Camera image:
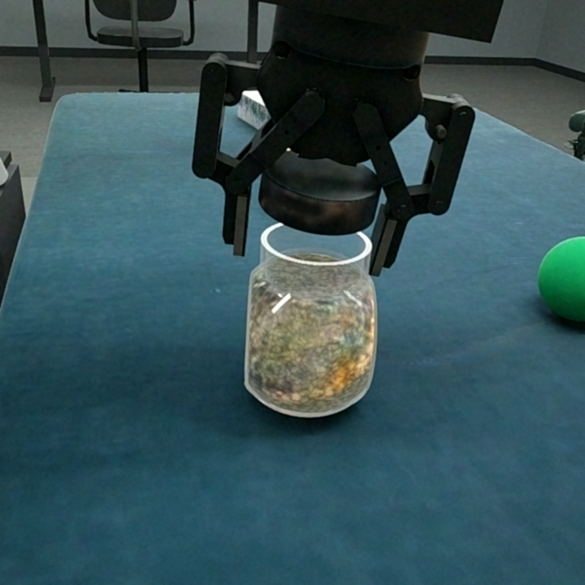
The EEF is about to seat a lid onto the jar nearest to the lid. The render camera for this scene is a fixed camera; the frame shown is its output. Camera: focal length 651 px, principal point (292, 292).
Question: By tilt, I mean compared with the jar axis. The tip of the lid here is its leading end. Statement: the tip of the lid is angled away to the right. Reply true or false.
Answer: false
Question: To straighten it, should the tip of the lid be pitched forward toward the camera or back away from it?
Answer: The tip should be pitched forward toward the camera.
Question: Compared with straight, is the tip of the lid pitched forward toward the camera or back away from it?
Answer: The tip is pitched back away from the camera.
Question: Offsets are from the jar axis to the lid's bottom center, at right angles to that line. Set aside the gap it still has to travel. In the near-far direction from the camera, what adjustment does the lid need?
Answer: Move it nearer the camera.
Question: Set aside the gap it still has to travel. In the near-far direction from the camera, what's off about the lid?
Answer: It's too far from the camera.
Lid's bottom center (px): (316, 206)
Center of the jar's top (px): (316, 240)
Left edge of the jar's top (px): (260, 236)
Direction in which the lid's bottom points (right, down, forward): [-0.15, 0.81, 0.56]
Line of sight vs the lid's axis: 63°
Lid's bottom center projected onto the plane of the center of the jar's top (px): (314, 230)
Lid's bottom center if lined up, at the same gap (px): (318, 215)
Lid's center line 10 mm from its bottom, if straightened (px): (317, 188)
